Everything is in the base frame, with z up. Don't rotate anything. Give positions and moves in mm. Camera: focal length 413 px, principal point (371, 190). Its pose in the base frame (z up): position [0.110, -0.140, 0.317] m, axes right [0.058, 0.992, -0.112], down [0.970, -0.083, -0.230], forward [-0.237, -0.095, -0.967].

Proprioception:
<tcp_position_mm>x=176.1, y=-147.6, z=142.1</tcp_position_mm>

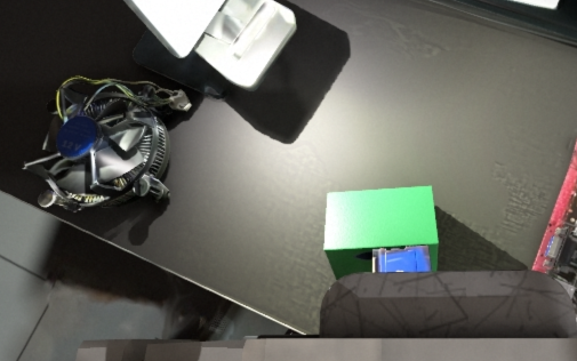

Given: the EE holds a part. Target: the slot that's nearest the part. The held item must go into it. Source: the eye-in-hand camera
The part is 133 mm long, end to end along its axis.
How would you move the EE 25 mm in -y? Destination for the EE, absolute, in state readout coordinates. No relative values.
x=176.1, y=-172.6, z=142.1
